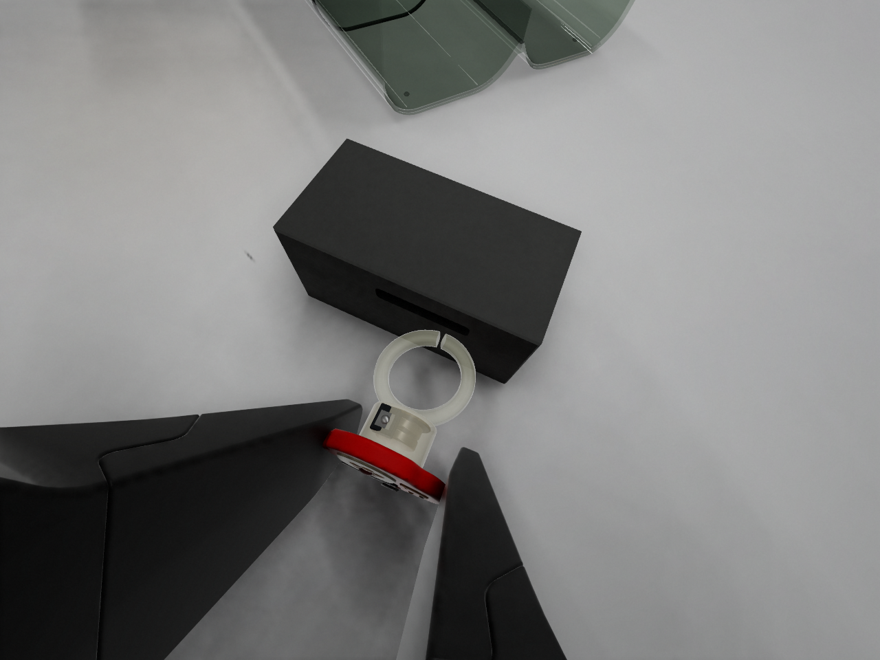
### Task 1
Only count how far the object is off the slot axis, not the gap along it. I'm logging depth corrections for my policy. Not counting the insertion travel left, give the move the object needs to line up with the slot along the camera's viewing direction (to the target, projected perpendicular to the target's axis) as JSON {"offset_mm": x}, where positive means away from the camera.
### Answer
{"offset_mm": -5.1}
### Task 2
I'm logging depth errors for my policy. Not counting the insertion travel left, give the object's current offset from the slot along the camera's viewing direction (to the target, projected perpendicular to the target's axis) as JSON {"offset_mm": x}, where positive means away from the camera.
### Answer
{"offset_mm": 5.1}
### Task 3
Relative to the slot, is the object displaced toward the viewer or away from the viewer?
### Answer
Away from the viewer
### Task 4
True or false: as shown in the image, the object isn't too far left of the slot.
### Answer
True
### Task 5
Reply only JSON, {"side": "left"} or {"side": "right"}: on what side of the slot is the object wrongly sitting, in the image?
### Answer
{"side": "right"}
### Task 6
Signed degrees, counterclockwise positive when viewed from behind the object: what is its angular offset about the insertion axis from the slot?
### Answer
+8
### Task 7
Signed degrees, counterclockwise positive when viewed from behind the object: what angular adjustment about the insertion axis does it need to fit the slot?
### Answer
-8
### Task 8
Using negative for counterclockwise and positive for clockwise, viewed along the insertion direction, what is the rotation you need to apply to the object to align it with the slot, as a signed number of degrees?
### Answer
+8°
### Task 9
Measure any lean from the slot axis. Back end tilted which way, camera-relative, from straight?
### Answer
Toward the camera.
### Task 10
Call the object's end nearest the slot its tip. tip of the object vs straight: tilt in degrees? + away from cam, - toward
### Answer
+5°
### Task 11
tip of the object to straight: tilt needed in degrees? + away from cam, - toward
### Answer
-5°
